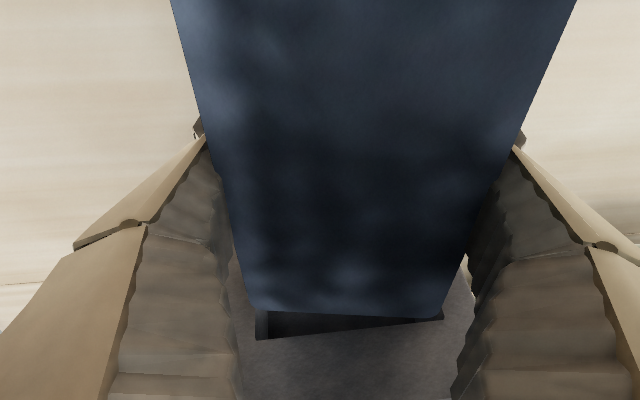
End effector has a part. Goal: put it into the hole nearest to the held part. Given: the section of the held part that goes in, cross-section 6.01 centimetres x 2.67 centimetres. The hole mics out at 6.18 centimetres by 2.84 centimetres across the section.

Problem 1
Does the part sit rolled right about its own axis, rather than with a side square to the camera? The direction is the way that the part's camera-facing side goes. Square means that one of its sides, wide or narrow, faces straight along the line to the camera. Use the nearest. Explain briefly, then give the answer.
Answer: Across its leading end, its midline runs from (261, 277) to (427, 284)
Square to the camera, that would run from (262, 273) to (428, 288)
So it's rolled about 3° right
So: Yes

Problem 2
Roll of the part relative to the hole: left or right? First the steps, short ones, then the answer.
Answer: Across its leading end, its midline runs from (261, 277) to (427, 284)
Matched to the hole, that would run from (260, 288) to (424, 273)
So it's rolled about 9° left
So: Left

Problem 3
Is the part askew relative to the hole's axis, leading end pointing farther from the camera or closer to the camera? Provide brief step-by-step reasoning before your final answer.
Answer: Leading end at (343, 280)
50 mm back along its center line: (352, 160)
If it were straight, that would be at (348, 170)
The difference has a component of 10.6 px farther from the camera
At about 2.71 px/mm, that's 10.6 / 2.71 = 3.9 mm
Its tail end leans asin(3.9 / 50) = 4° that way, so its leading end points closer to the camera
So: Closer

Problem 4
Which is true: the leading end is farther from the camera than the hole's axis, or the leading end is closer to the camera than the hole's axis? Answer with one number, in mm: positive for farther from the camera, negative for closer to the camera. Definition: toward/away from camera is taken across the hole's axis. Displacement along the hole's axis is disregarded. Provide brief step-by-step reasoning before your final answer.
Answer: Leading end at (343, 280), hole at (345, 291)
Gap along the axis ≈ 5.5 mm
Pushed straight in, it lands at (343, 289)
Its miss has a component of 1.5 px farther from the camera
Scale that way ≈ 2.56 px/mm
Offset = 1.5 / 2.56 = 0.6 mm
So: +0.6

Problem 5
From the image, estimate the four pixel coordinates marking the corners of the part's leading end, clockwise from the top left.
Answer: (267, 247), (421, 253), (434, 320), (254, 312)

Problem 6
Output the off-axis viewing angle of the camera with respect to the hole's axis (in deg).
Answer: 30°

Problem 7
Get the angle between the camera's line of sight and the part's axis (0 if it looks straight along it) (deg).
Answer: 36°

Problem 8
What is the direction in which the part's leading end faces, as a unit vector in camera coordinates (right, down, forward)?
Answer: [0.00, 0.74, 0.67]

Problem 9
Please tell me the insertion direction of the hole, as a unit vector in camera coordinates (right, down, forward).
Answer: [0.02, 0.69, 0.73]
